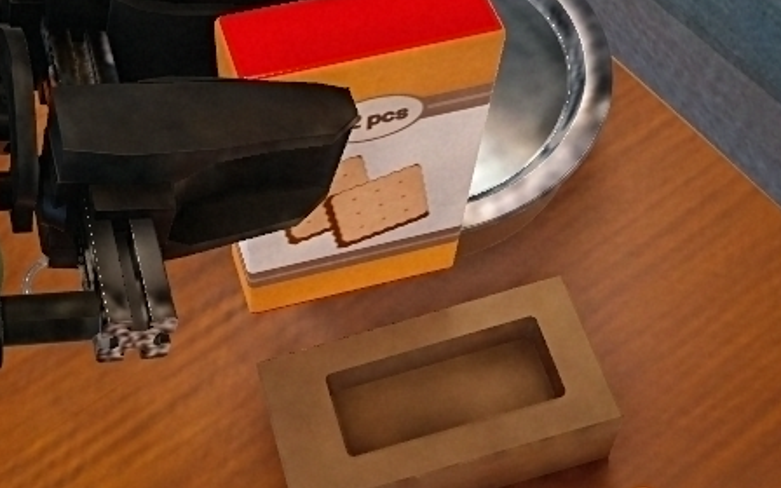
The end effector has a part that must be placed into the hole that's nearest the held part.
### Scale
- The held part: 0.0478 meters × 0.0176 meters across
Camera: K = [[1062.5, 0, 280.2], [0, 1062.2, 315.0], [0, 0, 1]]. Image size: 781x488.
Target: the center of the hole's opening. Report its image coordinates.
[443, 385]

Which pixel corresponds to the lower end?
[342, 262]

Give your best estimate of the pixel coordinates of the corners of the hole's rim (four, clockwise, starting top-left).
[323, 375], [534, 314], [567, 395], [348, 458]

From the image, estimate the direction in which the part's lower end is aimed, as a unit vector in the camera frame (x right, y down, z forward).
[0.01, 0.52, 0.85]

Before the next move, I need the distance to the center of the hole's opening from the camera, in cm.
24.9 cm

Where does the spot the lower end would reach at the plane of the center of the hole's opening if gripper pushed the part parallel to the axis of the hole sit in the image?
[348, 296]

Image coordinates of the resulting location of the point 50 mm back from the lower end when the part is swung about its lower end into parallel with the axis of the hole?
[318, 133]

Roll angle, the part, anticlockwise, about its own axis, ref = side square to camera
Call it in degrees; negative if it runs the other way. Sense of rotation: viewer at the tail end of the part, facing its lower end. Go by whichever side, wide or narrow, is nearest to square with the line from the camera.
21

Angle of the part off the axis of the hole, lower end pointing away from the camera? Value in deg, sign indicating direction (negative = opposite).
-5

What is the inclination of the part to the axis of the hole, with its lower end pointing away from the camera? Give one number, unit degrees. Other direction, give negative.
-5

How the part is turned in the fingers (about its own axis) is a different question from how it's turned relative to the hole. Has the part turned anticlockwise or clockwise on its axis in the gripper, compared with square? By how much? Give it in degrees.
Anticlockwise, 1°

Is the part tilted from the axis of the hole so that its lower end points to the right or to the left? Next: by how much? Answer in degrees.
Left, 8°

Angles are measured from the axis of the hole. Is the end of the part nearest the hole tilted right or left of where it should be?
left

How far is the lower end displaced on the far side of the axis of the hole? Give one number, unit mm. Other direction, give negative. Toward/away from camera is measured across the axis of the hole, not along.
26

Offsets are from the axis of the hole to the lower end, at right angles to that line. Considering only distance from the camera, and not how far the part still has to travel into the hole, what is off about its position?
It is too far from the camera

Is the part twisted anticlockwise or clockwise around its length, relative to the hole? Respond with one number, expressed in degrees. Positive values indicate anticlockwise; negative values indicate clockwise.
2
